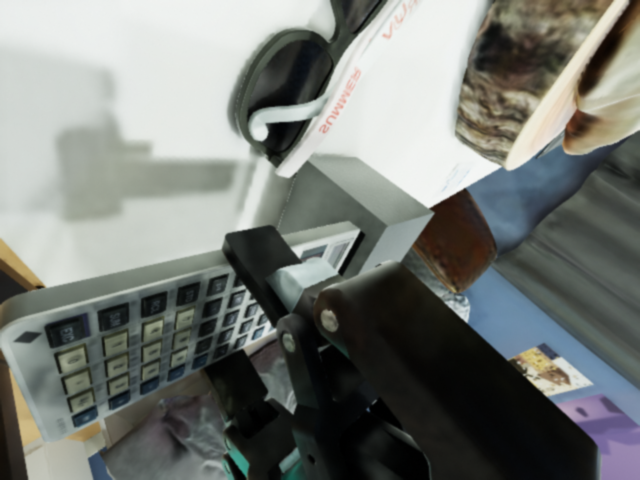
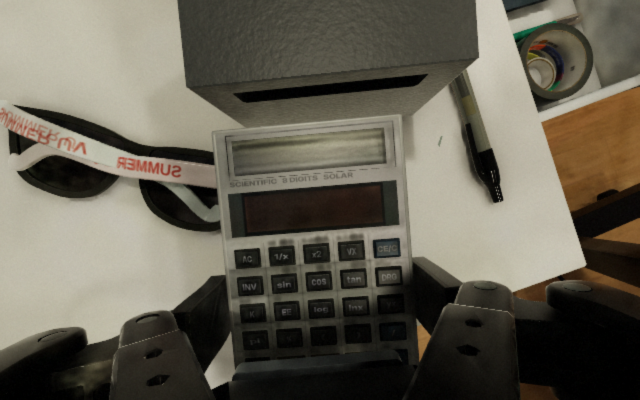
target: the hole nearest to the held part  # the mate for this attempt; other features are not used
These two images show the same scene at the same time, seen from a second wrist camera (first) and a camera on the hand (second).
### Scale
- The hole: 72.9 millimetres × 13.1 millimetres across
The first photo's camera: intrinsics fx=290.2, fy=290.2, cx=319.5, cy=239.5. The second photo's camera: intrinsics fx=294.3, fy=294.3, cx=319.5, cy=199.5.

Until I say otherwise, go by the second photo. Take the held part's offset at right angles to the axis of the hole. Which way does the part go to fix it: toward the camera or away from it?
Away from the camera, 3.8 mm.
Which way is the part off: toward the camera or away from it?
Toward the camera, 3.8 mm.
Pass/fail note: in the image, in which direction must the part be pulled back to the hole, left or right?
Right
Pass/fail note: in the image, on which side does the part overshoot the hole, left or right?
Left
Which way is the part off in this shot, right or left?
It's off to the left.
